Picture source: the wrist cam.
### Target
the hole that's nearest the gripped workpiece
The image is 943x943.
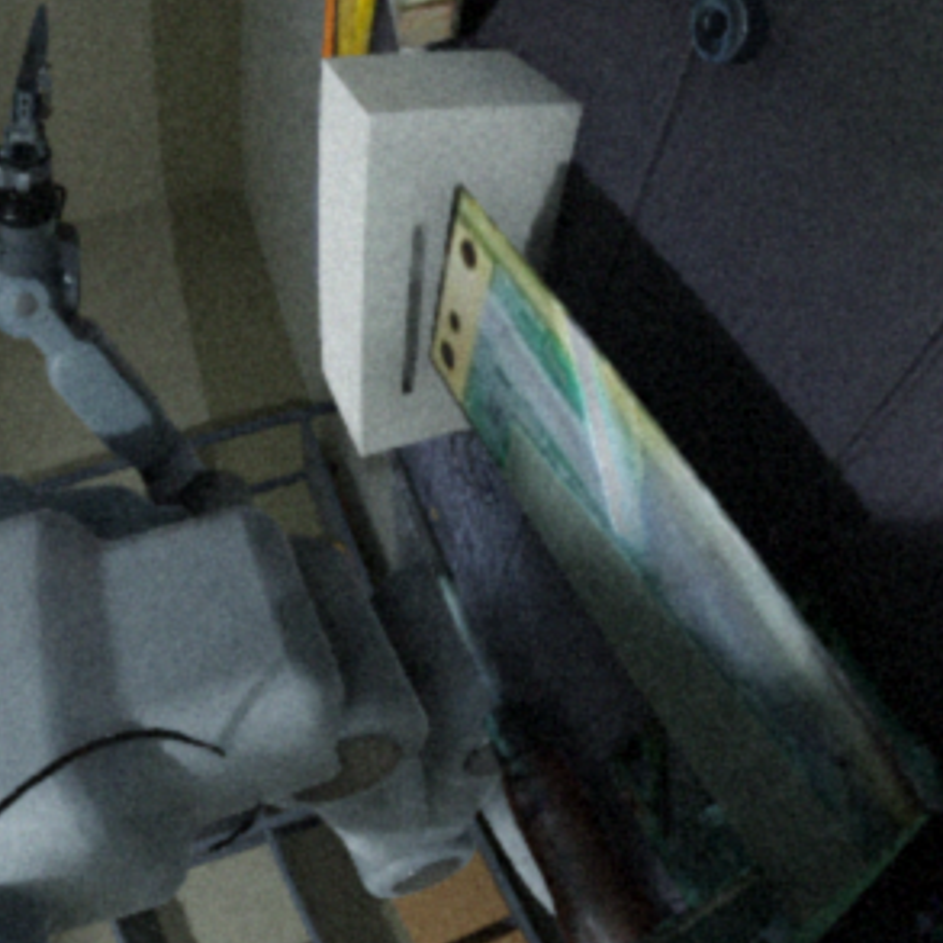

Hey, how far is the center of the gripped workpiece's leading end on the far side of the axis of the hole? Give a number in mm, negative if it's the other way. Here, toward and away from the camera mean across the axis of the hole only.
-14.3
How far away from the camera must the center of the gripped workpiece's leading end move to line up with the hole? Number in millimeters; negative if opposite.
14.3
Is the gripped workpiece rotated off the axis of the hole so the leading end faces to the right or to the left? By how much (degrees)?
1° left
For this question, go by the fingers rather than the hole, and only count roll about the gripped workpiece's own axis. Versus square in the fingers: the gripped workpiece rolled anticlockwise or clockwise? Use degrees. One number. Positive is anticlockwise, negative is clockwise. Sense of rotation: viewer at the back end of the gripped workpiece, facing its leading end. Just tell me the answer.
1
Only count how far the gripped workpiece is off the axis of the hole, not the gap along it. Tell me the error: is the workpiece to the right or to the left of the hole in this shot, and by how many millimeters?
To the right, 9.2 millimeters
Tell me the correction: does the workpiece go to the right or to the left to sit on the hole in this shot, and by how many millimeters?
To the left, 9.2 millimeters
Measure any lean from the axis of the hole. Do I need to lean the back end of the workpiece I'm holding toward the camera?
Yes.
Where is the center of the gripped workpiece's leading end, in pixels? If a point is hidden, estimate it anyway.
[441, 277]
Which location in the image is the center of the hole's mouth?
[413, 315]
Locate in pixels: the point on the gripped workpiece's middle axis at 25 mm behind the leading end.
[500, 362]
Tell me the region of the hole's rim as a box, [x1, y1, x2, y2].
[402, 222, 429, 394]
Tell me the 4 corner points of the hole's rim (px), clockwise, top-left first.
[413, 224], [429, 222], [414, 391], [402, 394]
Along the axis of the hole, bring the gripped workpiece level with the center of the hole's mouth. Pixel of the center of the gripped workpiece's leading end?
[423, 251]
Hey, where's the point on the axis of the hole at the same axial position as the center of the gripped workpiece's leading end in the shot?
[430, 343]
